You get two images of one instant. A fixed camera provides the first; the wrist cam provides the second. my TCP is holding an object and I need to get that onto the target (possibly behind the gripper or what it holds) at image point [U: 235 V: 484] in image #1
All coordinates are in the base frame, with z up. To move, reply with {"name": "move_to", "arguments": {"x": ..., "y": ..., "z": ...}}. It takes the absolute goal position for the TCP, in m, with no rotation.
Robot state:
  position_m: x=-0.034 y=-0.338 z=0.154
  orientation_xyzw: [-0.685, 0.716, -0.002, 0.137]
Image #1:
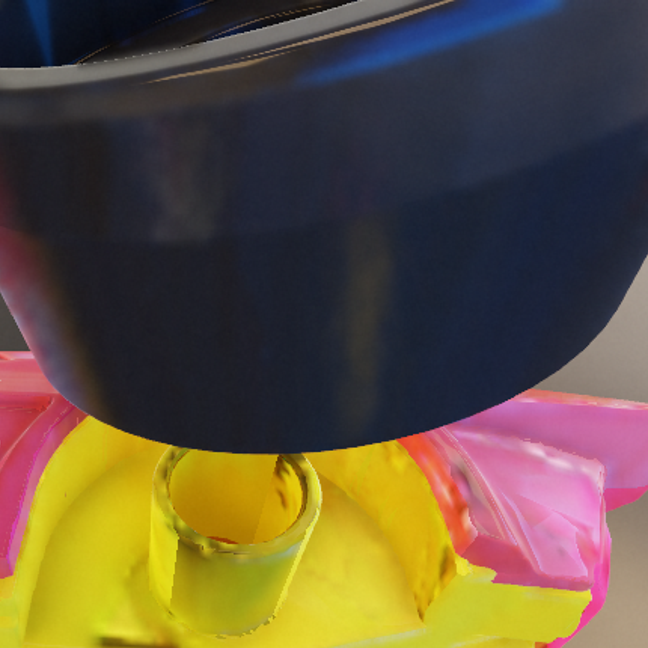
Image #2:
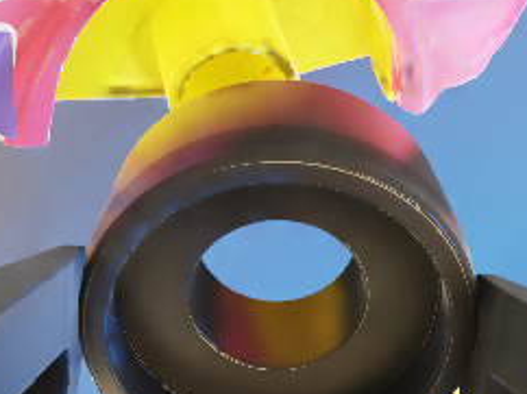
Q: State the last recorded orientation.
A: [-0.685, 0.716, -0.002, 0.137]
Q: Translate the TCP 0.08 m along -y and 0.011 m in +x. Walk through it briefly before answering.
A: Now at x=-0.034 y=-0.338 z=0.154
Move by x=0.011 y=-0.080 z=0.000
x: -0.034 + 0.011 = -0.023
y: -0.338 - 0.080 = -0.418
z: 0.154 + 0.000 = 0.154
Final answer: {"name": "move_to", "arguments": {"x": -0.023, "y": -0.418, "z": 0.154}}
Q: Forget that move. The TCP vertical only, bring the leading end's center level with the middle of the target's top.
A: {"name": "move_to", "arguments": {"x": -0.034, "y": -0.338, "z": 0.122}}
